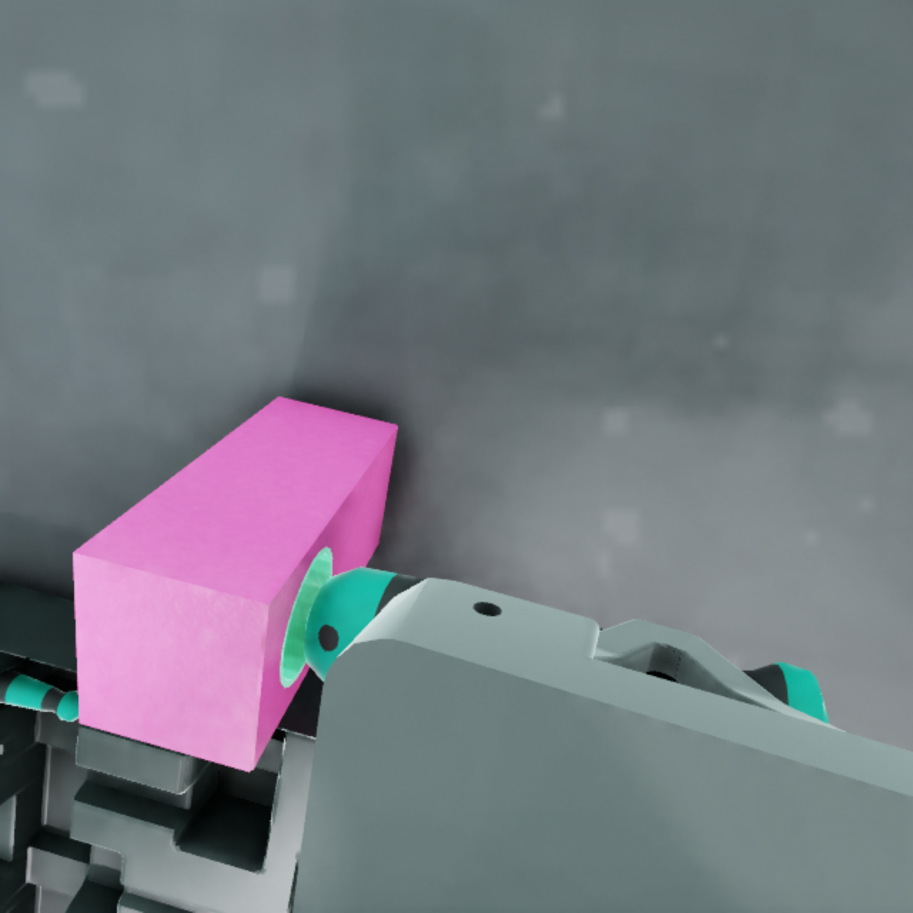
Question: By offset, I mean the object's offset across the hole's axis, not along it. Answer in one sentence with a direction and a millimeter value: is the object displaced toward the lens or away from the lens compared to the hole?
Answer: It is displaced 2.5 mm toward the lens.

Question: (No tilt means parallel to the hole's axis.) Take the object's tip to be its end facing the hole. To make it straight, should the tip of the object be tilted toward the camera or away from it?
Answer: The tip should be tilted 6° toward the camera.

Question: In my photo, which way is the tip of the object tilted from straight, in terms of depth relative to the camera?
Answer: Away from the camera
